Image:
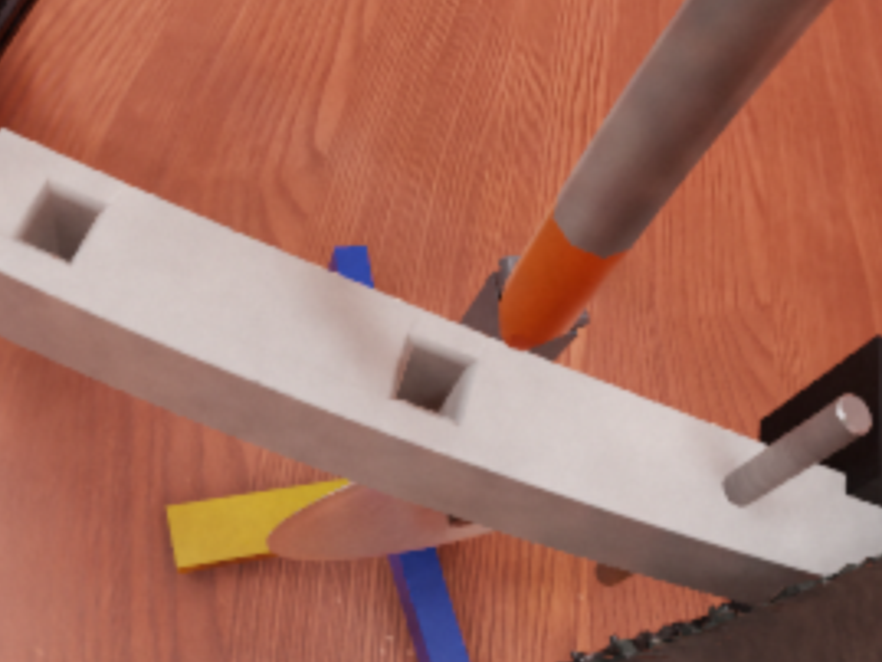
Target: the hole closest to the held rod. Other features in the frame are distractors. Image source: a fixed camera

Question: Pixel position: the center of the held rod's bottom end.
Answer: [517, 336]

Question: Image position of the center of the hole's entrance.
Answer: [434, 378]

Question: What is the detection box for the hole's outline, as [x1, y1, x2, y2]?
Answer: [394, 339, 472, 419]

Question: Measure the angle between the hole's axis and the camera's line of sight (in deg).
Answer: 29

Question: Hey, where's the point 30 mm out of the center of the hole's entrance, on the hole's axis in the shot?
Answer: [547, 189]

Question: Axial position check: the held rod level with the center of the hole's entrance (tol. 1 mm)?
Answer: No

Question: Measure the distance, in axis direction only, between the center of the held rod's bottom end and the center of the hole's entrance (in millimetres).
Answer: 22.2

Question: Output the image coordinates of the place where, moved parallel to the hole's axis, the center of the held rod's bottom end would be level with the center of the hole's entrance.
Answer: [440, 449]

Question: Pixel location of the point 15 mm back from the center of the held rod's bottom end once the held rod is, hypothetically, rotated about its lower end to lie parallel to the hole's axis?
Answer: [605, 216]

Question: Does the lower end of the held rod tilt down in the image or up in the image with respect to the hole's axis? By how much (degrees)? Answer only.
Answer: 1 degree down

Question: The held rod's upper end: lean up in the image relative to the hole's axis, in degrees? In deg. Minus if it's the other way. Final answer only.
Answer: 1

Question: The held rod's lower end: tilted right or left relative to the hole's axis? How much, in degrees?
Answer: 1 degree right

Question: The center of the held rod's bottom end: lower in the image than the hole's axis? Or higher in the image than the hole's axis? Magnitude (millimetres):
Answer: 6.7 mm lower

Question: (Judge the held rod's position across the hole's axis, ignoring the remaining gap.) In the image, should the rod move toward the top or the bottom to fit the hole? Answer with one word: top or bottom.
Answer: top
